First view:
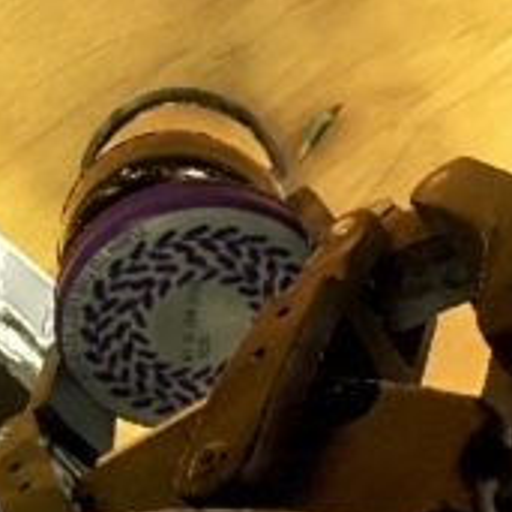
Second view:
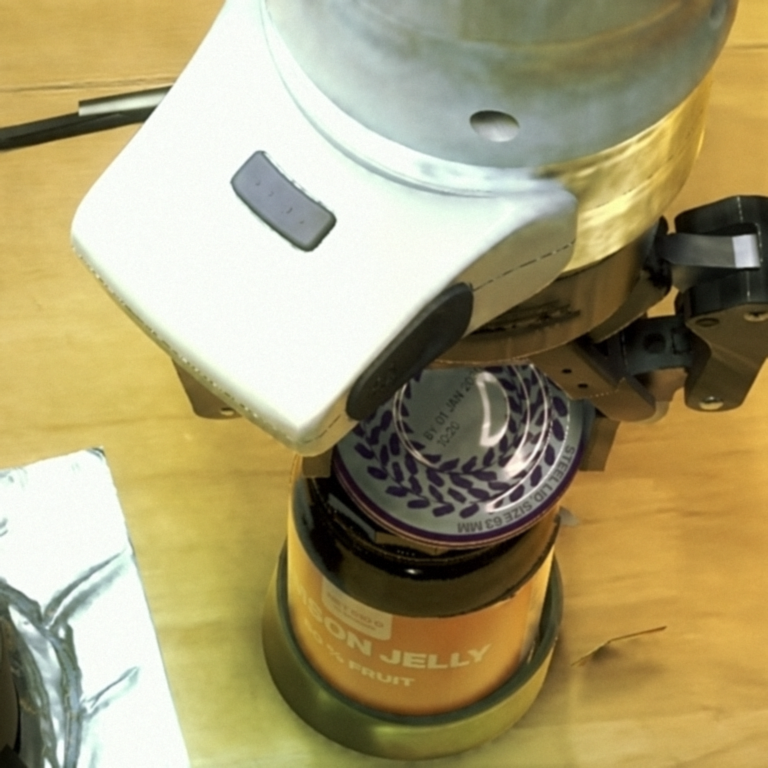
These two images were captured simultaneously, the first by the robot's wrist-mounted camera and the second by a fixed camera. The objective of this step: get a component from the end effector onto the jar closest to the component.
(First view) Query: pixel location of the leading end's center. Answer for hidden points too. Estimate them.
(194, 306)

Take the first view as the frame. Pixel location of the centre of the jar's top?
(172, 291)

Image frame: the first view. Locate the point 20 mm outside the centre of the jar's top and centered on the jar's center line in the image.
(169, 322)

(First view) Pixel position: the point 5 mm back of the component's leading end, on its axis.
(197, 319)

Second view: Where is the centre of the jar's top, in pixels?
(430, 436)

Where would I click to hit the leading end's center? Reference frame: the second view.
(455, 416)

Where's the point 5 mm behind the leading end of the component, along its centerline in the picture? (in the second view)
(456, 413)

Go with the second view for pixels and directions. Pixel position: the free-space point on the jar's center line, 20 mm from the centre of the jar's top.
(433, 400)

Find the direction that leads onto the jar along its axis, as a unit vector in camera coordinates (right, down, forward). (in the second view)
[-0.03, 0.46, 0.89]

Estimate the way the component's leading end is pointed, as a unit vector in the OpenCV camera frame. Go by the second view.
[-0.03, 0.19, 0.98]

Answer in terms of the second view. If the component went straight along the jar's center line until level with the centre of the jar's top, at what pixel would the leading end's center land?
(452, 442)

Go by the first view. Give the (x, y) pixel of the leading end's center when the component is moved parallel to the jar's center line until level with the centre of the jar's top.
(195, 285)

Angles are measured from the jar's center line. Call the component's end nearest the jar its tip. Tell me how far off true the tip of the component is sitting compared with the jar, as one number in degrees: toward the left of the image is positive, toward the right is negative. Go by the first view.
10°

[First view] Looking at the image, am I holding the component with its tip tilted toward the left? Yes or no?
Yes

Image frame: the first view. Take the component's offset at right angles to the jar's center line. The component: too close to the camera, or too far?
Too close

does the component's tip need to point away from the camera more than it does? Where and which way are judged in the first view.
yes
